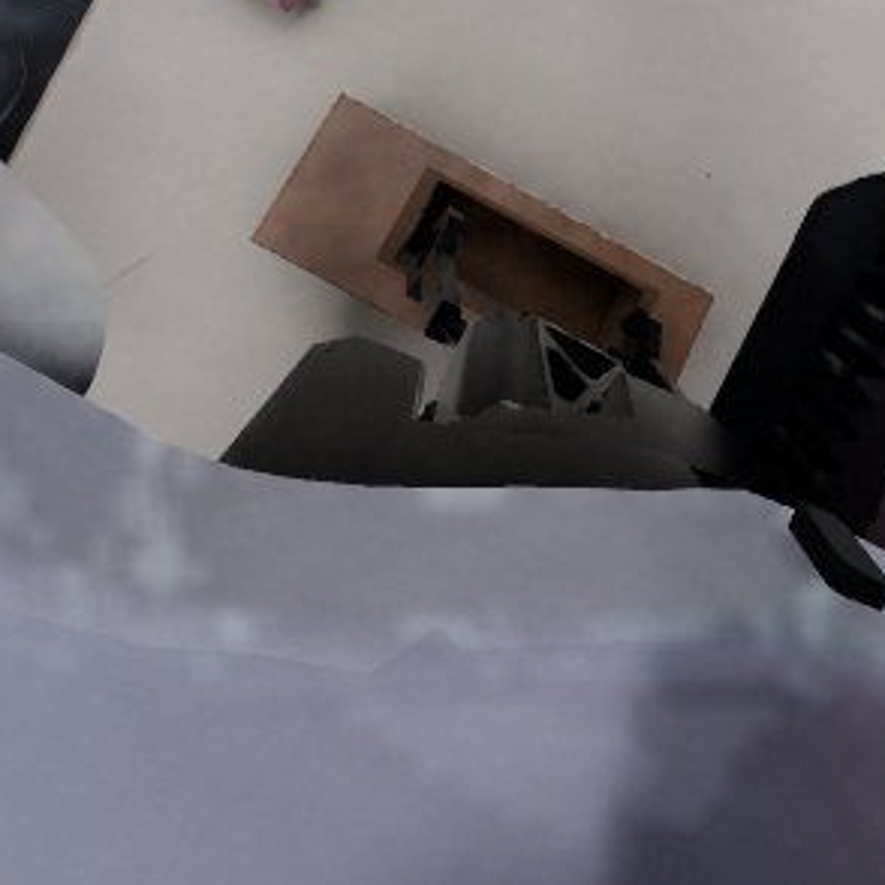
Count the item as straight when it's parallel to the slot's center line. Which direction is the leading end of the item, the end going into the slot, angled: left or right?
left
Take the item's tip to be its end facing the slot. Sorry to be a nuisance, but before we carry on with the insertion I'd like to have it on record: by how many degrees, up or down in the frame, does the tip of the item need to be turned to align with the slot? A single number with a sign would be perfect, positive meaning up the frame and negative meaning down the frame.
-8.3°
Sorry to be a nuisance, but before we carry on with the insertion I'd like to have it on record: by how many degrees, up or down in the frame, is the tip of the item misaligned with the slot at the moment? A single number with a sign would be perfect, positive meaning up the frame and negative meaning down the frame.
+8.3°
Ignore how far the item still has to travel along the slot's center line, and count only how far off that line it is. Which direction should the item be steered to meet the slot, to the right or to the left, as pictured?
It should be steered to the left.
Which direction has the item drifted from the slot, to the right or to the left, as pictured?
It has drifted to the right.
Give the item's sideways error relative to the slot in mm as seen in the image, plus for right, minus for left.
+2 mm
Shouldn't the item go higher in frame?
Yes
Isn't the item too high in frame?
No
